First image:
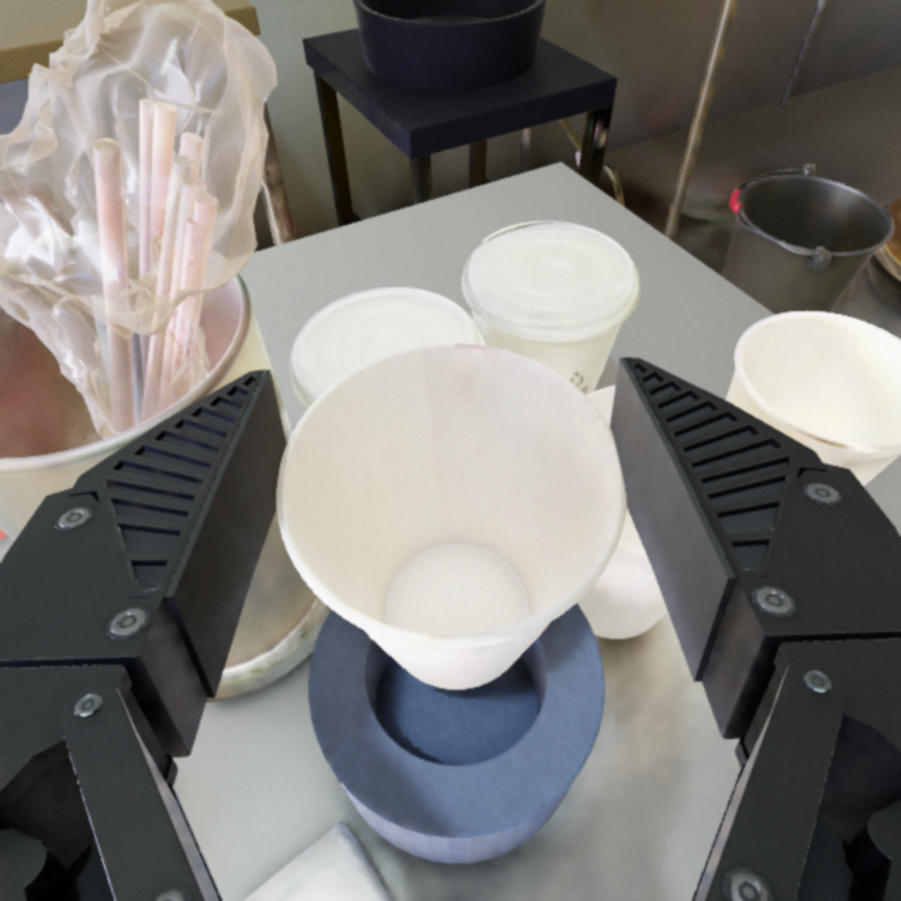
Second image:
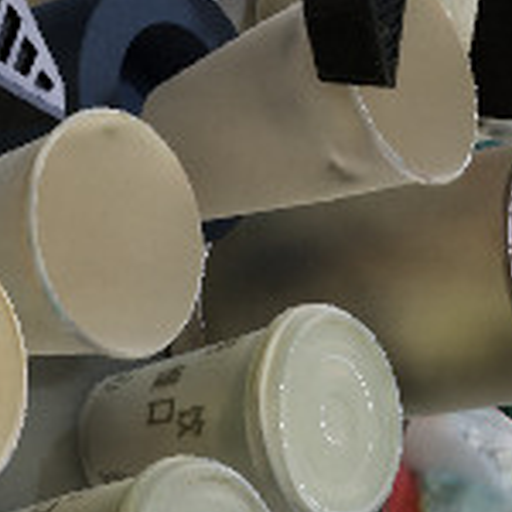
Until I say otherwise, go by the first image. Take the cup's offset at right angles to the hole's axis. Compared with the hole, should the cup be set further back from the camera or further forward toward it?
Further forward
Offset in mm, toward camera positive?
-17.3 mm
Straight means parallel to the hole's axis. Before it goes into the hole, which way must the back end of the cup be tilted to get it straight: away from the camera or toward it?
The back end must be tilted 6° away from the camera.
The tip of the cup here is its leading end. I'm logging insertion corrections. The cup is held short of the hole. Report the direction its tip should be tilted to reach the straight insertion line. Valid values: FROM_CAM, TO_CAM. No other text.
TO_CAM
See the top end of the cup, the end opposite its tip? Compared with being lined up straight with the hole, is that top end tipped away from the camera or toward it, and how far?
Toward the camera, 6 degrees.
